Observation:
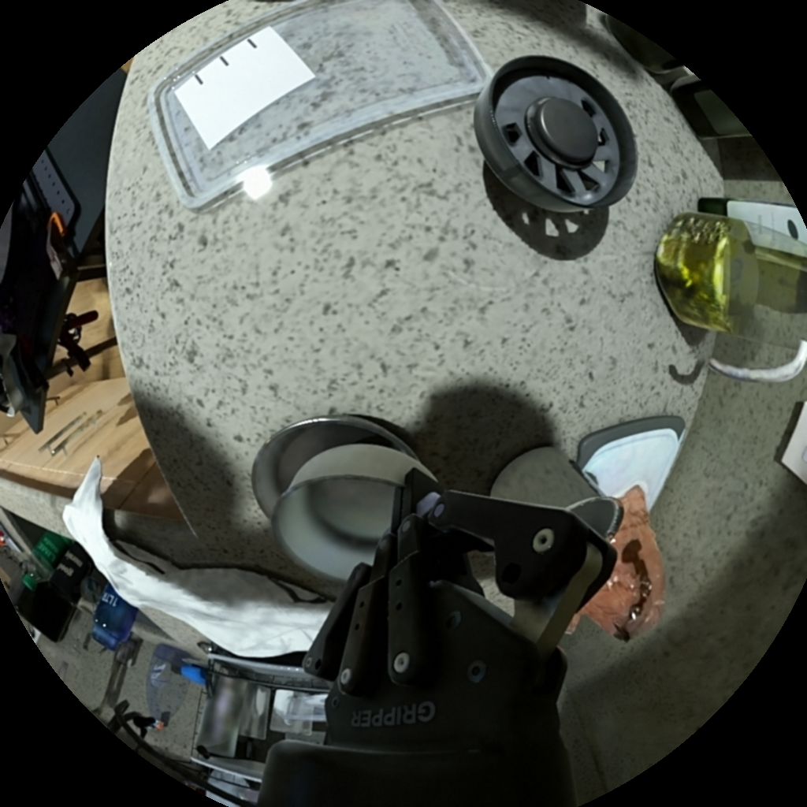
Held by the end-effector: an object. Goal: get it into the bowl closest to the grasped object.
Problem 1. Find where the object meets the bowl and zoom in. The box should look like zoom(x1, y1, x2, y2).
zoom(140, 310, 570, 740)
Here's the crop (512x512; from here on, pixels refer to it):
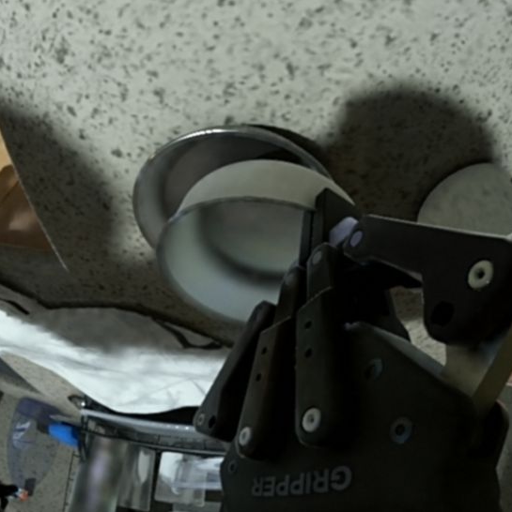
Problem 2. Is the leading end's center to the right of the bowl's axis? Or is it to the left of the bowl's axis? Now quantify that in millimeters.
right, 22.4 mm
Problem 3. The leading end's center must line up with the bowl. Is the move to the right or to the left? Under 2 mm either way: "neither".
left
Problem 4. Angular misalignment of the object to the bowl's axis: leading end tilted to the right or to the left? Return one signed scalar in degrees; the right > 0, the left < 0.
7
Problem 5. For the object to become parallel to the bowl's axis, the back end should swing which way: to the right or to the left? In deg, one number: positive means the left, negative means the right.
-7
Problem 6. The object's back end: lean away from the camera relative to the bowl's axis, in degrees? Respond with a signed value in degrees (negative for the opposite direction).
2
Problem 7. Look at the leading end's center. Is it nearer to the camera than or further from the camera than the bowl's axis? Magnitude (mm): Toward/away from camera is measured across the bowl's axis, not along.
nearer, 13.1 mm
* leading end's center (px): [272, 224]
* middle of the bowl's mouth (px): [235, 223]
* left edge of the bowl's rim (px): [137, 214]
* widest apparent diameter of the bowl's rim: 200 px
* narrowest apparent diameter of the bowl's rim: 148 px
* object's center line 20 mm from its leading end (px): [268, 249]
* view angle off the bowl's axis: 43°
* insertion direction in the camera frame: [-0.10, -0.43, 0.90]
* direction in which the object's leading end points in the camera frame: [0.02, -0.45, 0.89]
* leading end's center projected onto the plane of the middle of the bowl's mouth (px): [272, 210]
